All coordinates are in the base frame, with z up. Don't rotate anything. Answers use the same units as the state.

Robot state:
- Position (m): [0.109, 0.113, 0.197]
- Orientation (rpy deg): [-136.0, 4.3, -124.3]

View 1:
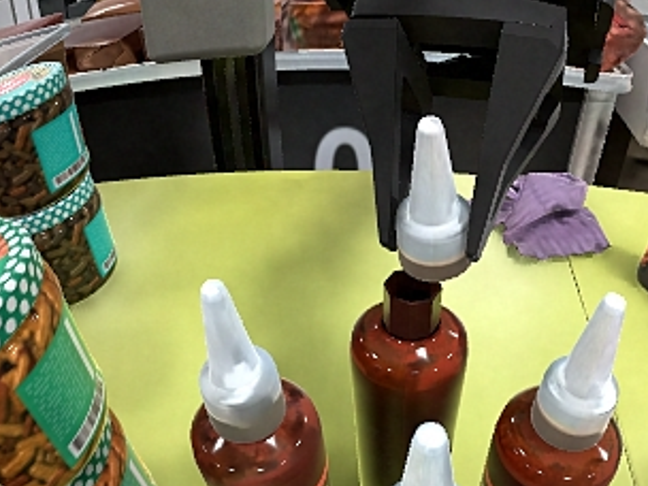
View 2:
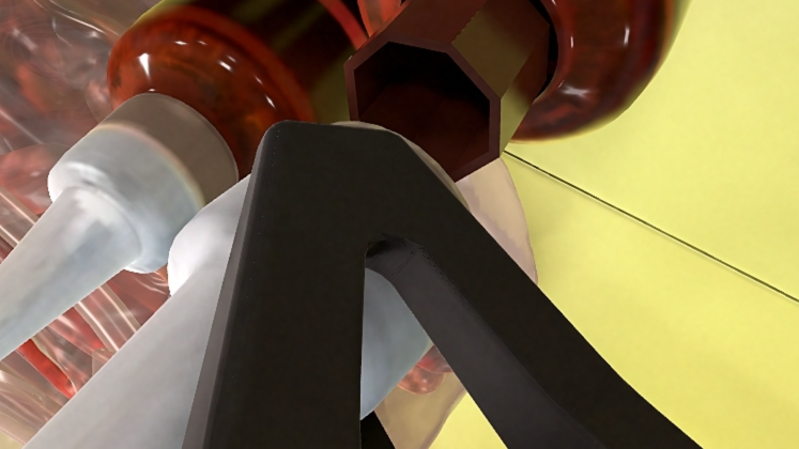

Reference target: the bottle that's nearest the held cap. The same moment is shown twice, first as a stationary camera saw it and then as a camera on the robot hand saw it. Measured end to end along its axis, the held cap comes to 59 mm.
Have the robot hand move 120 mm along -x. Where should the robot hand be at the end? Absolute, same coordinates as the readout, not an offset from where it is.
[-0.011, 0.113, 0.197]
